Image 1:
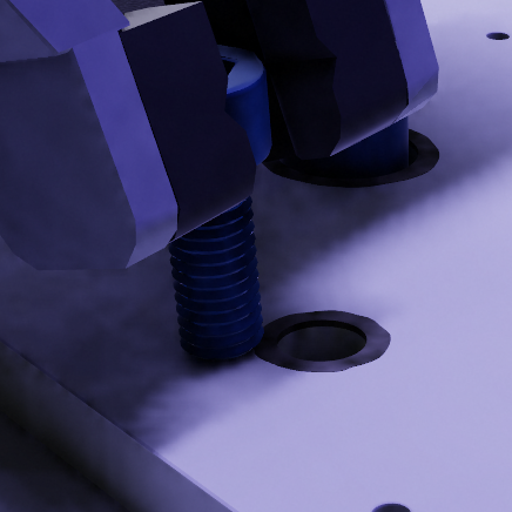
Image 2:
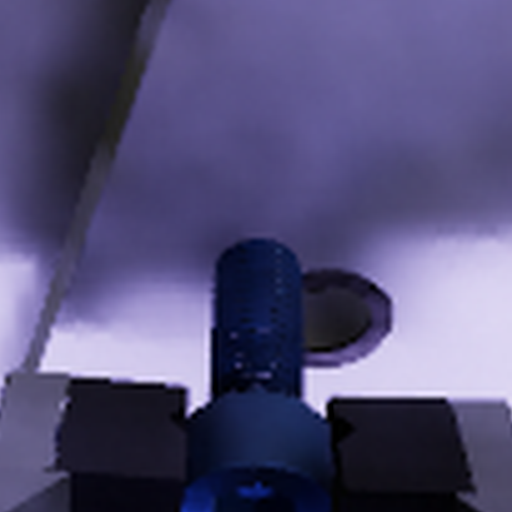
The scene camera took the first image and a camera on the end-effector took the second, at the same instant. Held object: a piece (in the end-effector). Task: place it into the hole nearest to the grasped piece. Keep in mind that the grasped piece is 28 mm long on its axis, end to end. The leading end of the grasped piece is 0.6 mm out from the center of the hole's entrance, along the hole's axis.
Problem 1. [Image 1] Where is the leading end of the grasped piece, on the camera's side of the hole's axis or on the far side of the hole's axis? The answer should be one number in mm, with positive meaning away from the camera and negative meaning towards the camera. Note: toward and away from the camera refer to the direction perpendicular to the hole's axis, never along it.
-0.4

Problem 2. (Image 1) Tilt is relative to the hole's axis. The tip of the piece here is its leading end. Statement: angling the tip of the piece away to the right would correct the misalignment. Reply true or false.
false

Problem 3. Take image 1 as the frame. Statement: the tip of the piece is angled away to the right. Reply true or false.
true

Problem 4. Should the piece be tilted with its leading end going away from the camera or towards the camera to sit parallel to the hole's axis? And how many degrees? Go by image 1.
towards, 3°

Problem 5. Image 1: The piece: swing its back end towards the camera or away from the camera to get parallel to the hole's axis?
away

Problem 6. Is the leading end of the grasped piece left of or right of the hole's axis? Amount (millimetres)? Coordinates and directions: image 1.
left, 9.5 mm

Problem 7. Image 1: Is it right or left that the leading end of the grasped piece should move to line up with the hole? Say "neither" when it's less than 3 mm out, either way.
right
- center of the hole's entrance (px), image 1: (321, 340)
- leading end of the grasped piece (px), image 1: (222, 340)
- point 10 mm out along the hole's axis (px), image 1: (318, 247)
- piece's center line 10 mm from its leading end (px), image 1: (212, 249)
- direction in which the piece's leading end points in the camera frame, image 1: [-0.05, 0.81, 0.58]
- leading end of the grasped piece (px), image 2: (258, 271)
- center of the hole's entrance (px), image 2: (324, 320)
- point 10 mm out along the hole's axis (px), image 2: (334, 397)
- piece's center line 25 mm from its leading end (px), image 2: (255, 486)
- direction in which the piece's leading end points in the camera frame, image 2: [0.02, -0.55, 0.84]
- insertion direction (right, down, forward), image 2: [-0.04, -0.53, 0.85]
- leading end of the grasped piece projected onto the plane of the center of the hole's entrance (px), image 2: (258, 266)
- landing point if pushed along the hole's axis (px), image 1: (223, 346)

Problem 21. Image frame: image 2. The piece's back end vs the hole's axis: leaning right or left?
left
